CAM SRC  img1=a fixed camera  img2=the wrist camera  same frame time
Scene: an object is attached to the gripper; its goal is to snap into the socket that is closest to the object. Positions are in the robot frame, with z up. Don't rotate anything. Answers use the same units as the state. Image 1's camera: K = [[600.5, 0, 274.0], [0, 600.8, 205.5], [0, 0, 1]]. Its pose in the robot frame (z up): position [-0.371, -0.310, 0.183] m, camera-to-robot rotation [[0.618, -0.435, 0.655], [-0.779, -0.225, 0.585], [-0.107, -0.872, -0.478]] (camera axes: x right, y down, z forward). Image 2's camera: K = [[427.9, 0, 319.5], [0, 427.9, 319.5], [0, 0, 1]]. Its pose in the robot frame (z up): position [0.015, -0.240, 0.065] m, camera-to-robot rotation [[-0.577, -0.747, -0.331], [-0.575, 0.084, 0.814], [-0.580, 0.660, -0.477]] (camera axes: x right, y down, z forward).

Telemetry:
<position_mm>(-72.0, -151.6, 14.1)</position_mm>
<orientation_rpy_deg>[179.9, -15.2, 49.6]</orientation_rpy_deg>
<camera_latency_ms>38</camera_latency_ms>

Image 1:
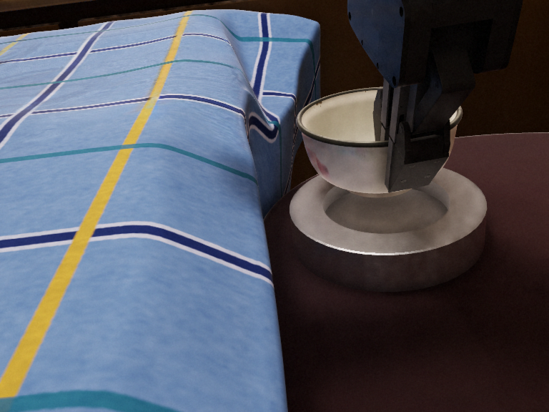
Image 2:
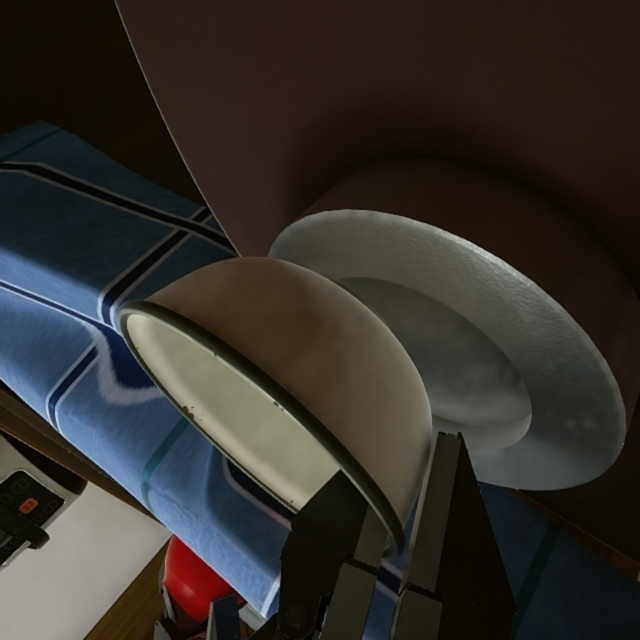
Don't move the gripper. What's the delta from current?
(0.0, 0.0, 0.0)

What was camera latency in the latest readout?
38 ms
